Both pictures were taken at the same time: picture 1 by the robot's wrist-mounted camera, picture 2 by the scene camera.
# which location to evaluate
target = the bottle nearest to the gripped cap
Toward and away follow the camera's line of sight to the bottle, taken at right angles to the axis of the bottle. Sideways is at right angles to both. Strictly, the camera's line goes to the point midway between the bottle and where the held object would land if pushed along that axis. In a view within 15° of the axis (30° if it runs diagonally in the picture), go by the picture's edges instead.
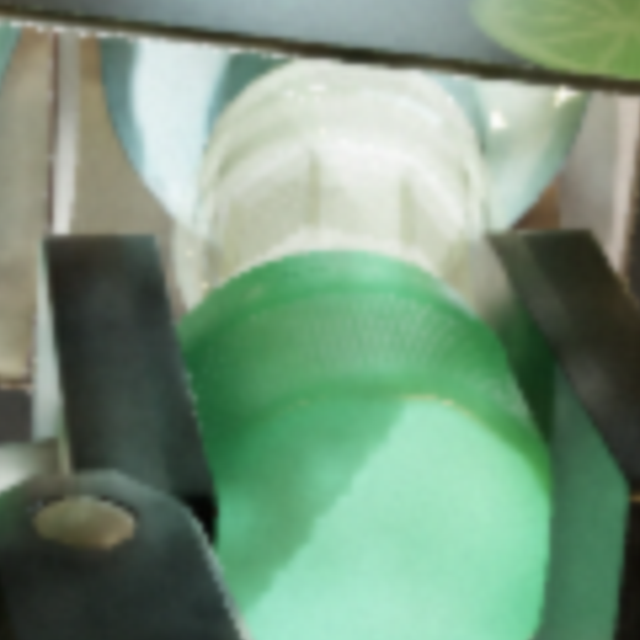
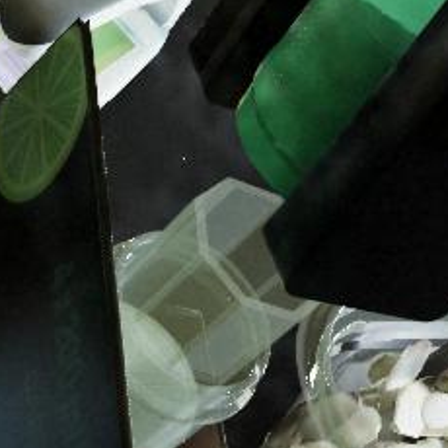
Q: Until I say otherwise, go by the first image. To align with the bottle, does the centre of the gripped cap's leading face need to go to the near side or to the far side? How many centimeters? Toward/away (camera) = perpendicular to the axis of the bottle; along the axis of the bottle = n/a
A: 0.32 cm to the far side

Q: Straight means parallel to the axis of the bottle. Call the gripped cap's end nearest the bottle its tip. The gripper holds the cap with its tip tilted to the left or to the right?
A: The tip is tilted to the left.

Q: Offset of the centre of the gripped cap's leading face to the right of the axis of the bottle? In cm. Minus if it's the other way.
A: -0.06

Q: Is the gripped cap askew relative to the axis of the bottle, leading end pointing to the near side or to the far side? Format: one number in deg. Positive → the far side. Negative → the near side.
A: 1
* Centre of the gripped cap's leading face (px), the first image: (324, 418)
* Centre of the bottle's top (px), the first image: (337, 352)
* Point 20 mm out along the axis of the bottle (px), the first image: (331, 483)
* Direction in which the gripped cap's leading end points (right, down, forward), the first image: [0.01, -0.26, 0.97]
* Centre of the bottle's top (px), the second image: (262, 248)
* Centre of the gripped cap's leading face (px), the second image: (331, 166)
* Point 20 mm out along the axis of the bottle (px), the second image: (369, 151)
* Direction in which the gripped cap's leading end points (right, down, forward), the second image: [-0.50, 0.64, 0.59]
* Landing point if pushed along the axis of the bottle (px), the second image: (241, 248)
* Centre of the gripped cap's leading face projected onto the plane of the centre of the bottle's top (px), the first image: (330, 311)

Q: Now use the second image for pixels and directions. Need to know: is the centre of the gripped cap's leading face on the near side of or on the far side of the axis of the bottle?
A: Near side

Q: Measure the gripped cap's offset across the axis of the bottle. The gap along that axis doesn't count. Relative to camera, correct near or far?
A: Far
